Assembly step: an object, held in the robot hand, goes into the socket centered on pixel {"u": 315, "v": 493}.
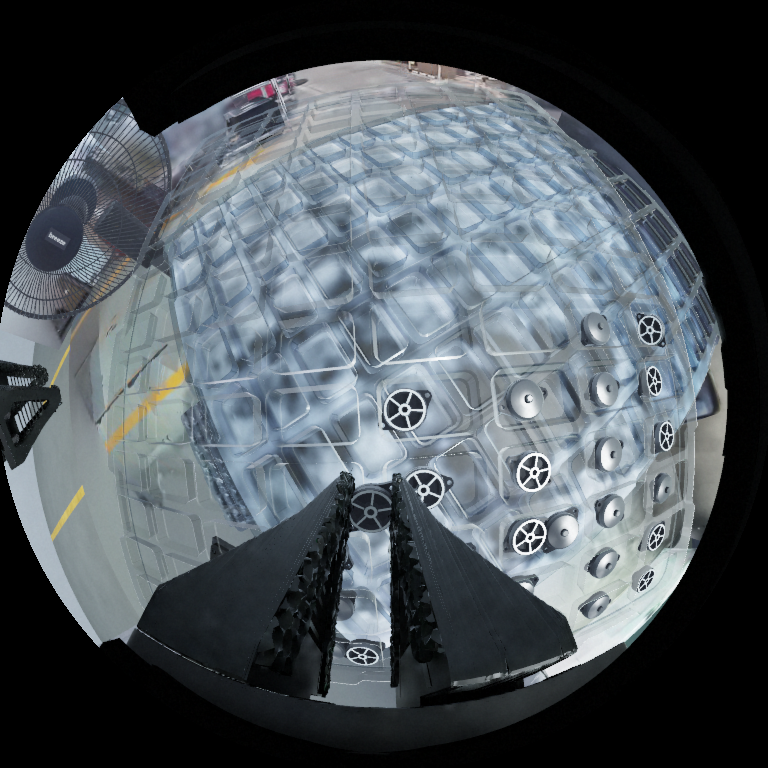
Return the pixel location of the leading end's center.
(371, 505)
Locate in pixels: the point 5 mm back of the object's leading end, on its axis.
(371, 510)
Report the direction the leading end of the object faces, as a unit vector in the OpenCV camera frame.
[0.01, 0.08, 1.00]
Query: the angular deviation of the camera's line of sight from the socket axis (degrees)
24 deg
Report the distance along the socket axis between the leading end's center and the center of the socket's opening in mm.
5.1 mm
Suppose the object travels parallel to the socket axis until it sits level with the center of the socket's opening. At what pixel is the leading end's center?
(373, 502)
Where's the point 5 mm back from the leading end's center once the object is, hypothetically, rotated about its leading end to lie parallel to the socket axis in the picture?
(369, 509)
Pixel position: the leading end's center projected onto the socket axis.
(311, 496)
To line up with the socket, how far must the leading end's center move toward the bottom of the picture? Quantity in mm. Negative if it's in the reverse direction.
-2.4
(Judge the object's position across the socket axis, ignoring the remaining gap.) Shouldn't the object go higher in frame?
Yes
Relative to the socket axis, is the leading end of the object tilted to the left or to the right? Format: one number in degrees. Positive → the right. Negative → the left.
-4
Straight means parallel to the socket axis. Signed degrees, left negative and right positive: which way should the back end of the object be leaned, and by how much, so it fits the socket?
-4°
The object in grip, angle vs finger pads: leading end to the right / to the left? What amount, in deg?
Right, 1 deg
